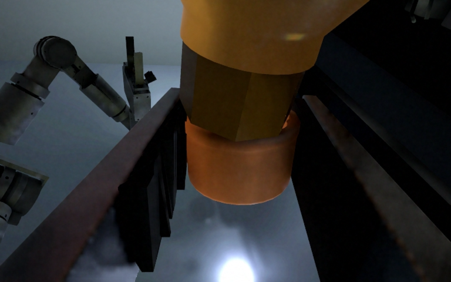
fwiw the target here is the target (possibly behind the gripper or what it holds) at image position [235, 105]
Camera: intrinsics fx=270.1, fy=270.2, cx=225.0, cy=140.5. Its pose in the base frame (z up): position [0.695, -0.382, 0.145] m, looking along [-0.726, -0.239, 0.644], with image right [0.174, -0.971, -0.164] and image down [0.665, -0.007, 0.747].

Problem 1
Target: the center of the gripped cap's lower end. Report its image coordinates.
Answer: [241, 114]

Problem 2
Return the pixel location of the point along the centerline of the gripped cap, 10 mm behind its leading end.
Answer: [239, 148]

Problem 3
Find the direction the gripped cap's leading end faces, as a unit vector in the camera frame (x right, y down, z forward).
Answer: [0.02, -0.91, -0.42]

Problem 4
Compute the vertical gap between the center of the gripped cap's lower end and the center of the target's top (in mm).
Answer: 7.0

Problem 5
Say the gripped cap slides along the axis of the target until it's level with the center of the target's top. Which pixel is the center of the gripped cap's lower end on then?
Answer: [247, 92]

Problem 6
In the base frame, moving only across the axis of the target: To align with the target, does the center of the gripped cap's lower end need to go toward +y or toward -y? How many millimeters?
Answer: 4.3 mm +y

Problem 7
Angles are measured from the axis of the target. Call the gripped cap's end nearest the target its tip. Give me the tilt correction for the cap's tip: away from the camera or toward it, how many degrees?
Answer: Toward the camera, 14°

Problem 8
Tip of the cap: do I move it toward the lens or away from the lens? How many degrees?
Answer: Toward the lens, 14°

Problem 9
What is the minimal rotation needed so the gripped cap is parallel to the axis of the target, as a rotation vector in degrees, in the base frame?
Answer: [-5, -17, 0]

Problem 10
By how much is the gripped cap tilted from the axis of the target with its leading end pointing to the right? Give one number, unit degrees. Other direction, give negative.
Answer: -11

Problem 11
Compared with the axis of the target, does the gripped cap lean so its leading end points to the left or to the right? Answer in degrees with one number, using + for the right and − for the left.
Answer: -11

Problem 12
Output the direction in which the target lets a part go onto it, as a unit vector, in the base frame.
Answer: [0.00, 0.00, -1.00]

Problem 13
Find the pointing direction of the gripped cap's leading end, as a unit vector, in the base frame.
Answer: [-0.29, 0.09, -0.95]

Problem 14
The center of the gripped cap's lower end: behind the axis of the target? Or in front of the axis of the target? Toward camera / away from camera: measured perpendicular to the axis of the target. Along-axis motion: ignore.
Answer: behind

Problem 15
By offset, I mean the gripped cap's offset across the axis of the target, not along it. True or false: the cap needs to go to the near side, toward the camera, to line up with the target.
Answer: True
